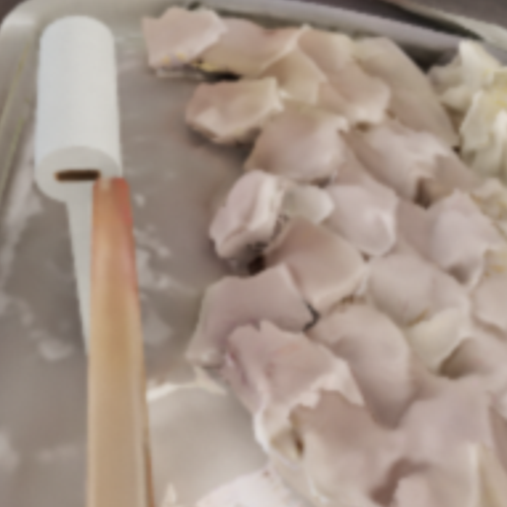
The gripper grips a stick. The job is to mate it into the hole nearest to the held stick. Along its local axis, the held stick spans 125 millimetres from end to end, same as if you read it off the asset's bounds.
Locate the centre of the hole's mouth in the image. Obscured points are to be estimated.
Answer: (77, 175)
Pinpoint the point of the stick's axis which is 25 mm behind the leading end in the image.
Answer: (113, 253)
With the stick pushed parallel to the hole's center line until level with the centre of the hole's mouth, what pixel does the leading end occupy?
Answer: (110, 174)
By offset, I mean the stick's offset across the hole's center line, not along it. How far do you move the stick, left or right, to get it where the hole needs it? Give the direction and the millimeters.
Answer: 6.3 mm left
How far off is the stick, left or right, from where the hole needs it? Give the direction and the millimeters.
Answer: 6.3 mm right
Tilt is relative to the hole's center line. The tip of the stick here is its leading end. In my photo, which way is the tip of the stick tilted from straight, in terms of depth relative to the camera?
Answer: Away from the camera
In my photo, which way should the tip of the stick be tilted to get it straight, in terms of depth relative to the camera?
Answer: Toward the camera
